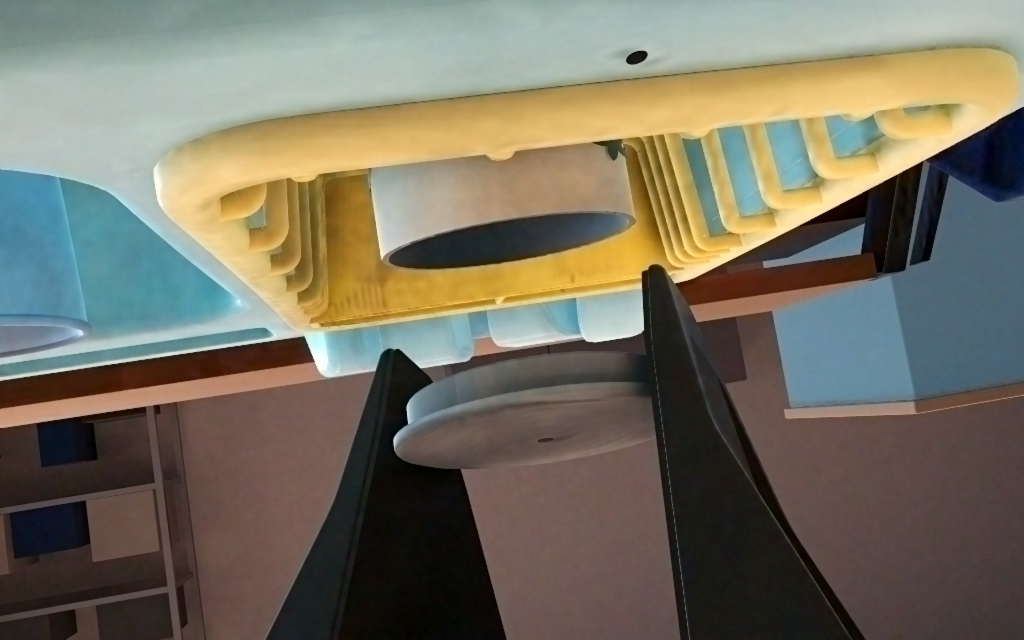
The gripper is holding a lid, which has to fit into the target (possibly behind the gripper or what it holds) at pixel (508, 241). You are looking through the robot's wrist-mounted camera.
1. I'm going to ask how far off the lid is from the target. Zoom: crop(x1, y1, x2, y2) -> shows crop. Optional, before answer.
crop(190, 40, 740, 590)
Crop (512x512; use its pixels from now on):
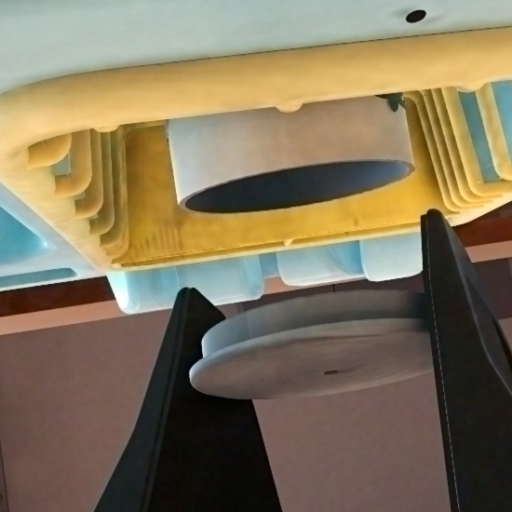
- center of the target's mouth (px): [296, 187]
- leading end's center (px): [324, 328]
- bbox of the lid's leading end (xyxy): [201, 288, 446, 359]
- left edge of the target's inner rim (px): [185, 206]
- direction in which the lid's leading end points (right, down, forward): [-0.13, -0.94, 0.33]
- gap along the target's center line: 26.8 mm
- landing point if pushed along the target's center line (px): [299, 172]
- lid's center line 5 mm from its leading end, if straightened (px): [329, 357]
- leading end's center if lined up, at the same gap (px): [319, 330]

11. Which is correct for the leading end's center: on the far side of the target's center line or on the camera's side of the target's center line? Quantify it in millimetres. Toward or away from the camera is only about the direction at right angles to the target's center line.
13.6 mm to the camera's side

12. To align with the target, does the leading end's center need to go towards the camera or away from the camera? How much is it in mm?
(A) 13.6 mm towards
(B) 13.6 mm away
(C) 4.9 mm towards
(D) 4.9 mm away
B

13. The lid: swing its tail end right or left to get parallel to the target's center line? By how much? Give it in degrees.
1° right

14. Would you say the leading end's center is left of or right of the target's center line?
right

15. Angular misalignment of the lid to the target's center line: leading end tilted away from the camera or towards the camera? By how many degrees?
13° away

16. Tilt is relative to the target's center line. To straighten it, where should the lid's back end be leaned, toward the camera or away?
It should be leaned away from the camera.
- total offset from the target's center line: 13.6 mm
